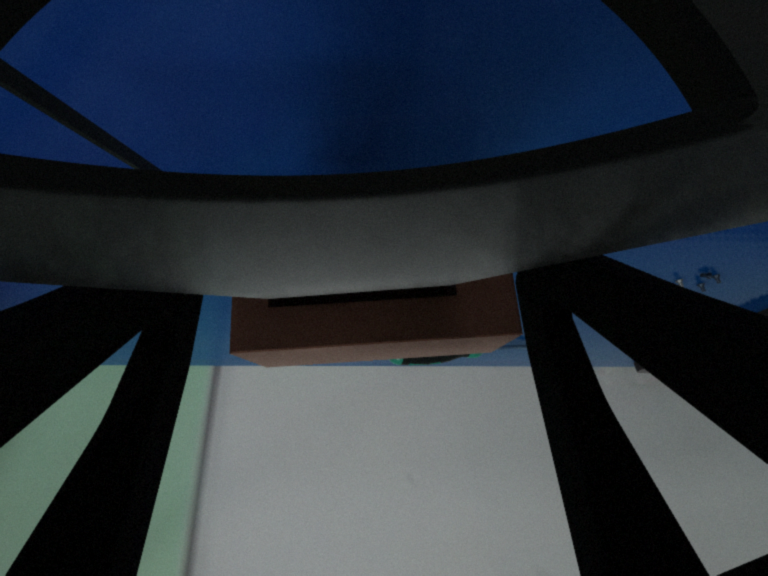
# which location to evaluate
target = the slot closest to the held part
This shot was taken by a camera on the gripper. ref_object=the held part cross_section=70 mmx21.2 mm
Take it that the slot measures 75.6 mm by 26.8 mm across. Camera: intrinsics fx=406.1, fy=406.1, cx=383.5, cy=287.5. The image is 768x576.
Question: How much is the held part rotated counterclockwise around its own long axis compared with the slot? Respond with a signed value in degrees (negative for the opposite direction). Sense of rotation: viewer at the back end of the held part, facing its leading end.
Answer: +1
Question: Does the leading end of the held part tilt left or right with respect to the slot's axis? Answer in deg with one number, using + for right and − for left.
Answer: -2
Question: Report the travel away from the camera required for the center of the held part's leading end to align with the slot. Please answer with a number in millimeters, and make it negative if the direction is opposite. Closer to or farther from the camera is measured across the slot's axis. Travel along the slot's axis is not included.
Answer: +1.7
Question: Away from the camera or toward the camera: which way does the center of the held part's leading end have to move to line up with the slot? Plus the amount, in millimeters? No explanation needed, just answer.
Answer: away, 1.7 mm
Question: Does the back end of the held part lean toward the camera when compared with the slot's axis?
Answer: yes
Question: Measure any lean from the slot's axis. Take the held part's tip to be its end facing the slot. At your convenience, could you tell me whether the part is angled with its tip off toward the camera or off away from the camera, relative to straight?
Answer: Away
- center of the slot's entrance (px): (361, 269)
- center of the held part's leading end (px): (358, 264)
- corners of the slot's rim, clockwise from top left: (269, 245), (449, 234), (457, 295), (268, 307)
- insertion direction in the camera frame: [0.01, 0.29, 0.96]
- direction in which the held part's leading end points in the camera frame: [-0.07, 0.04, 1.00]
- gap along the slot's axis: 11.4 mm
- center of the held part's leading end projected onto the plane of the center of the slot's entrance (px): (360, 274)
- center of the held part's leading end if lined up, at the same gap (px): (359, 259)
